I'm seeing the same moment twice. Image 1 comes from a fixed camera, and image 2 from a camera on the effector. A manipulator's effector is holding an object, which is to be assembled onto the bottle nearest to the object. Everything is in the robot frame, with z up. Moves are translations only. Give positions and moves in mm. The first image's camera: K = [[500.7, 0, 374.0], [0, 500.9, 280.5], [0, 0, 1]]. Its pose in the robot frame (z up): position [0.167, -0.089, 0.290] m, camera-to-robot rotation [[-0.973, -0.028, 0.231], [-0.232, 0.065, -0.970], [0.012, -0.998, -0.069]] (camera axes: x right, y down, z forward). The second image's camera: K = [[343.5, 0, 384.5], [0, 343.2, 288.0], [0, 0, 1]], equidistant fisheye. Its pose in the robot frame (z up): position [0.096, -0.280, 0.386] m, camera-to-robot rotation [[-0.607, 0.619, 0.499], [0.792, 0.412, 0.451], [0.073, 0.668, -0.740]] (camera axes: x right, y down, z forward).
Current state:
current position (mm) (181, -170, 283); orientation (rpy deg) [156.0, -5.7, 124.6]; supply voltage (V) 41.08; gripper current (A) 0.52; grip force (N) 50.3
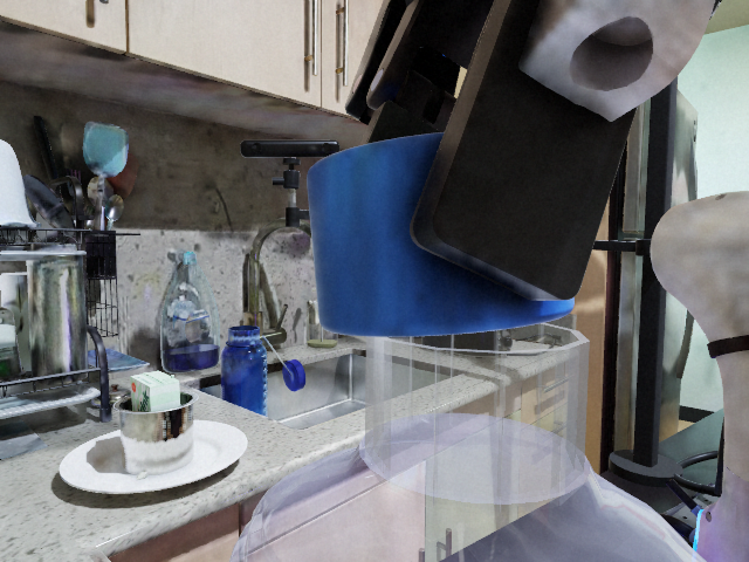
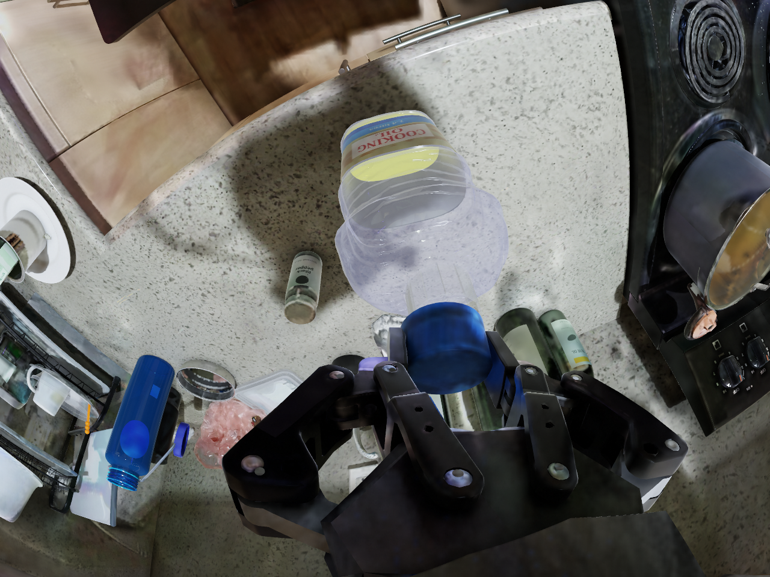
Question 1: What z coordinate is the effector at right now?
283
